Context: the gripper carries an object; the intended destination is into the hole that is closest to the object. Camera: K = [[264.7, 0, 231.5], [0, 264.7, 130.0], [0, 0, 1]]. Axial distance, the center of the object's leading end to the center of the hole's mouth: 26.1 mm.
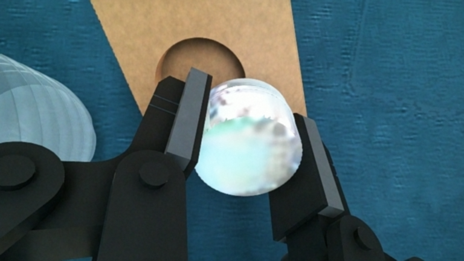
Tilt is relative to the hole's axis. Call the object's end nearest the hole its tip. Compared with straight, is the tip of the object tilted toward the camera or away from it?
The tip is tilted 10° toward the camera.
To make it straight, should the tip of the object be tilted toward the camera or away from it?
The tip should be tilted 10° away from the camera.
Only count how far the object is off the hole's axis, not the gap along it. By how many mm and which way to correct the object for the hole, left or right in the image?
16 mm left
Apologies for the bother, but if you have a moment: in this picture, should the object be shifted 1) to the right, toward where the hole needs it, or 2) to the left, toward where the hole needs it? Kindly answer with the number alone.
2
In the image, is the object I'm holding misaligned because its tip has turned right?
No
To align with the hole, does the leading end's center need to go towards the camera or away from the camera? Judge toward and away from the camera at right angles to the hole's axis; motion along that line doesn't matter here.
Towards
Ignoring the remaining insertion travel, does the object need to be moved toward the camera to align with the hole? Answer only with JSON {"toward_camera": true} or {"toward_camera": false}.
{"toward_camera": true}
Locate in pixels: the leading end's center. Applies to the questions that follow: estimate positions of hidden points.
(242, 121)
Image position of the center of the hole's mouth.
(201, 86)
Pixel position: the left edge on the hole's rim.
(154, 81)
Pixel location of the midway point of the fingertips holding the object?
(242, 126)
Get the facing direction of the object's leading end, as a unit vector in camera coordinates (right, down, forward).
[-0.04, -0.60, 0.80]
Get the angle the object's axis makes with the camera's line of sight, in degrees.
35°
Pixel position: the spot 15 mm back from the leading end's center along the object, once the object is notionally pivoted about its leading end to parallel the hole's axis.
(245, 143)
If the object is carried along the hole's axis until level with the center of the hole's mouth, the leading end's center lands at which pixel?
(239, 95)
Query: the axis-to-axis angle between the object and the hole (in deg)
10°
